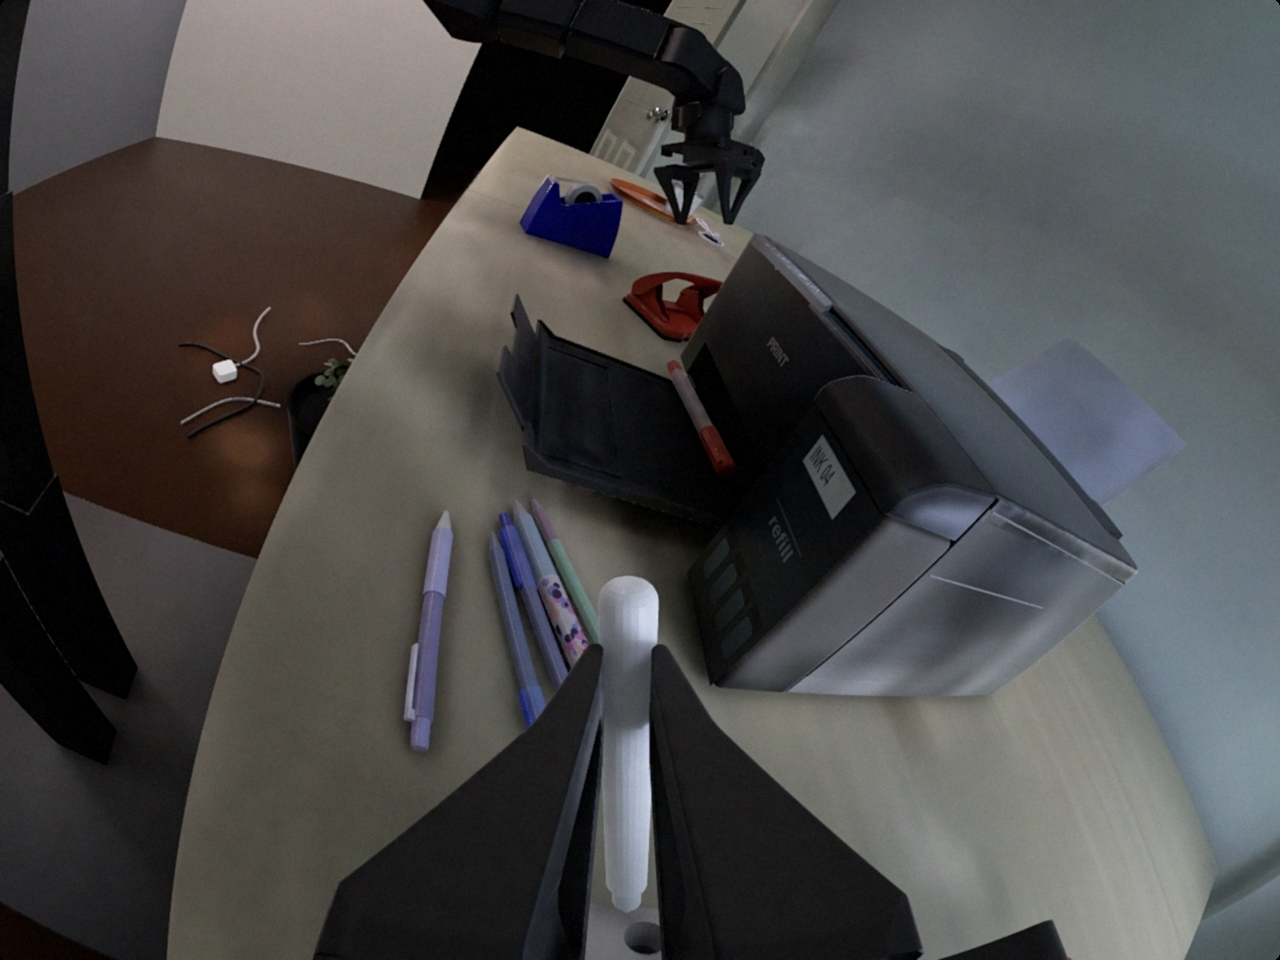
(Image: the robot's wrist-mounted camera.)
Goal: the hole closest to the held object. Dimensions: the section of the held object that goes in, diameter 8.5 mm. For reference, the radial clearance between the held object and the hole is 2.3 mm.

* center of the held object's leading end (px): (626, 911)
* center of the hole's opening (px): (645, 937)
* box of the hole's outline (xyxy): [623, 921, 667, 954]
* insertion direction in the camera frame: [-0.10, 0.98, 0.15]
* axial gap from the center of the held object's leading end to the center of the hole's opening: 1.4 mm
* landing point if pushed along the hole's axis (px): (626, 913)
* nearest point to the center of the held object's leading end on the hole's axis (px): (646, 935)
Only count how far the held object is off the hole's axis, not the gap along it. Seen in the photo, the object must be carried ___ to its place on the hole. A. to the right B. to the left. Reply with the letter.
A
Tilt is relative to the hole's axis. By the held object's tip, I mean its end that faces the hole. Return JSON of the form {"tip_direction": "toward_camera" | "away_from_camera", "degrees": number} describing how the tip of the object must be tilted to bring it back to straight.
{"tip_direction": "toward_camera", "degrees": 6}
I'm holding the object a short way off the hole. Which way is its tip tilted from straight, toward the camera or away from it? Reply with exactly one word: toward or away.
away
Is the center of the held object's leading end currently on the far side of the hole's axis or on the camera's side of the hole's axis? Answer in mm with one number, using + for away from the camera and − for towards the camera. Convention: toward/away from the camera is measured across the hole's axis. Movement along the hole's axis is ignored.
8.7
